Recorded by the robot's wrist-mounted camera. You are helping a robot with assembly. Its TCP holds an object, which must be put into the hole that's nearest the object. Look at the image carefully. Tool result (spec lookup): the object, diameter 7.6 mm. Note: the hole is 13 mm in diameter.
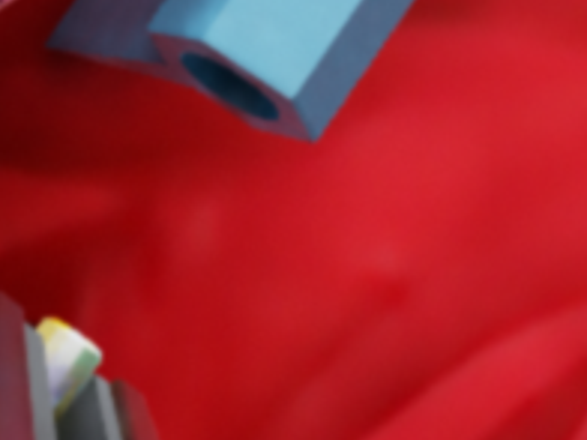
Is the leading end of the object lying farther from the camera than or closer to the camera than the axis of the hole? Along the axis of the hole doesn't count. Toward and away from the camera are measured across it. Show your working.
Leading end at (76, 333), hole at (229, 86)
Gap along the axis ≈ 32.2 mm
Pushed straight in, it lands at (245, 89)
Its miss has a component of 6.4 px closer to the camera
Scale that way ≈ 2.34 px/mm
Offset = 6.4 / 2.34 = 2.7 mm
Answer: closer
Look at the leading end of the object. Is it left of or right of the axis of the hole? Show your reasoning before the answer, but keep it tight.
Leading end at (76, 333), hole at (229, 86)
Gap along the axis ≈ 32.2 mm
Pushed straight in, it lands at (245, 89)
Its miss has a component of 15.3 px right
Scale that way ≈ 9.23 px/mm
Offset = 15.3 / 9.23 = 1.7 mm
Answer: right
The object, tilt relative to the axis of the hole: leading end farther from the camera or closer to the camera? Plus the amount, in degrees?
closer, 1°
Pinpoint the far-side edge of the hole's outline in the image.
(221, 98)
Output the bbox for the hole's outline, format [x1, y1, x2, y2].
[180, 52, 279, 120]
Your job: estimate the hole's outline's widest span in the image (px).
117 px
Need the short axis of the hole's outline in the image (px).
30 px
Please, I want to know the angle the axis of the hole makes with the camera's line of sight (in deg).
76°
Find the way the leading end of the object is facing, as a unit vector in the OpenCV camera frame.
[0.58, -0.81, 0.02]
